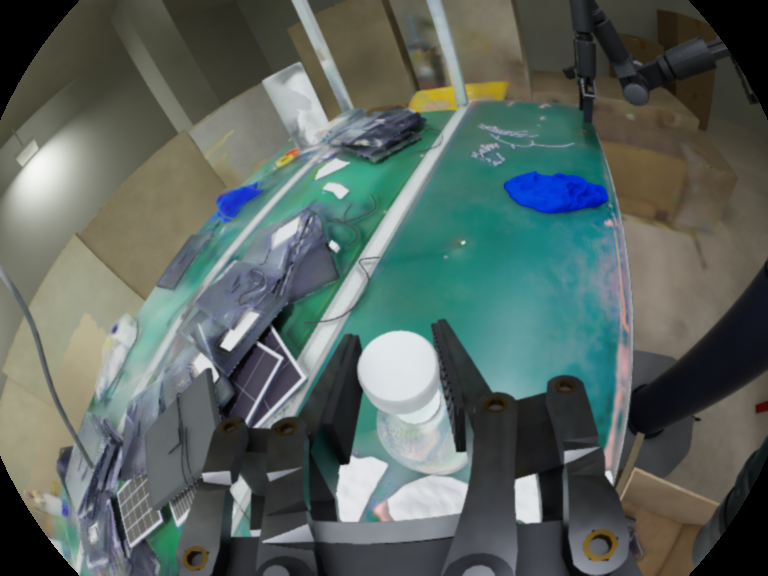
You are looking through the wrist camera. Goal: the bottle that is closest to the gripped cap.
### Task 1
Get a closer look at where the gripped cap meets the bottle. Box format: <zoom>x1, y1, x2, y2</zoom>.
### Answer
<zoom>330, 300, 490, 460</zoom>
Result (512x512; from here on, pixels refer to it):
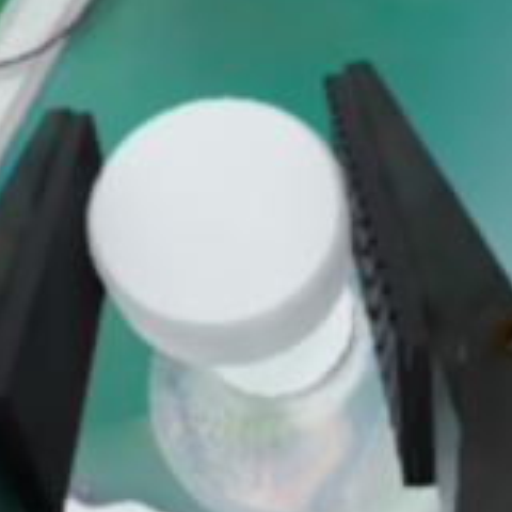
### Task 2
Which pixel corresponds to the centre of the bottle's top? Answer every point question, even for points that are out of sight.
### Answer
x=274, y=320
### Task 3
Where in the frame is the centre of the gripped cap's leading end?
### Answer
x=229, y=252
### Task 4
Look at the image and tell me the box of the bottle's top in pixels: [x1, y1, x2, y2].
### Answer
[199, 248, 352, 395]
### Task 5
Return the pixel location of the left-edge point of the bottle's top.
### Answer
x=199, y=328
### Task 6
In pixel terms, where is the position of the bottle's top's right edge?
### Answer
x=353, y=310
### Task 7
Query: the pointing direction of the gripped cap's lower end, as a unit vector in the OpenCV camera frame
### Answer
[0.17, 0.62, 0.76]
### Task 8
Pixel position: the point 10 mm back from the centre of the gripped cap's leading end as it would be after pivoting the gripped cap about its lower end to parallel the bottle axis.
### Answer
x=210, y=228
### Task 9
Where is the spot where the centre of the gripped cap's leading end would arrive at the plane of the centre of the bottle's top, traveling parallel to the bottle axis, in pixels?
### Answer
x=291, y=329
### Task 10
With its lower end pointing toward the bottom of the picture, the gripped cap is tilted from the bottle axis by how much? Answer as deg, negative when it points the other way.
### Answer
+0.8
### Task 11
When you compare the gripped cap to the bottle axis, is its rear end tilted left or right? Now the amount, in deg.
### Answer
8.1° right
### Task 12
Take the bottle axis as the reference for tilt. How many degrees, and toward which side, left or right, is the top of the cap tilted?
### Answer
8.1 degrees, right
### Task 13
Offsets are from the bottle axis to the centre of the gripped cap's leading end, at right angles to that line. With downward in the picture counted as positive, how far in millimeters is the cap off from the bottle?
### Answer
+2.3 mm
